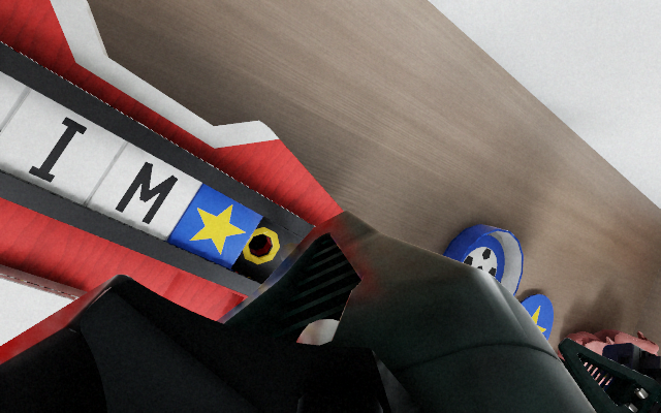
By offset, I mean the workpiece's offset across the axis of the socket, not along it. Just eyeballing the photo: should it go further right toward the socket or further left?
It should go further left.
